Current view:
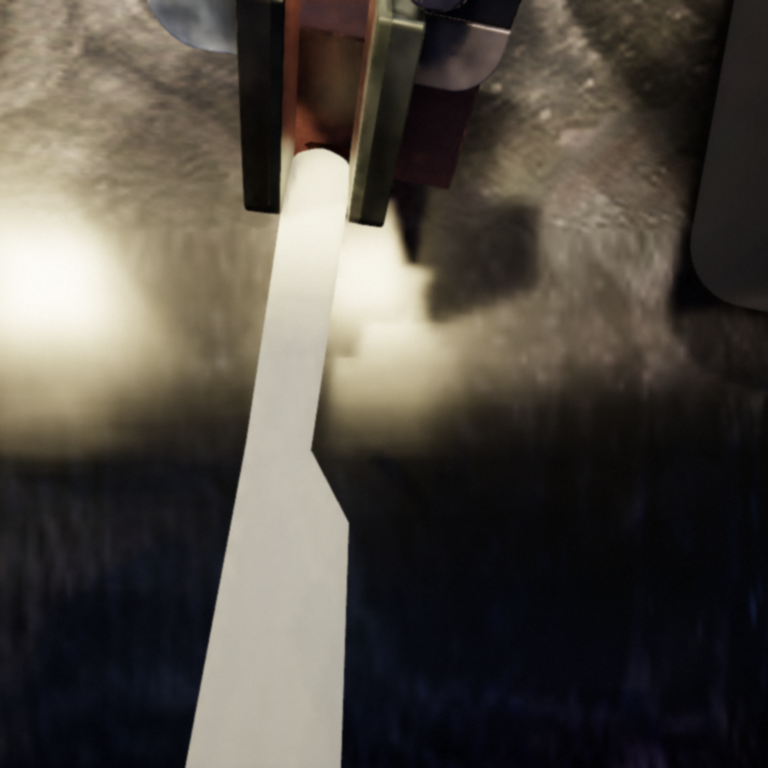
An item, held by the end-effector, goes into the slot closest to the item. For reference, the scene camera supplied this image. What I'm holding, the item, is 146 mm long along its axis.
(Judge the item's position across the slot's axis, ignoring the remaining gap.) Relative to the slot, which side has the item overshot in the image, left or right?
Left
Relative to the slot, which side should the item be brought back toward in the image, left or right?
Right
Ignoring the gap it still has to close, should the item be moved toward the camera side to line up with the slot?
No
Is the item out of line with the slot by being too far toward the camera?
Yes
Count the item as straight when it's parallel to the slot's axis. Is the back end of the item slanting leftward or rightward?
It slants rightward.
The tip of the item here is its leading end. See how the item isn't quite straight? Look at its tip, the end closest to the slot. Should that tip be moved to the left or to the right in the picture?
Right
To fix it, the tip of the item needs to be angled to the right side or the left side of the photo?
It needs to be angled to the right side.
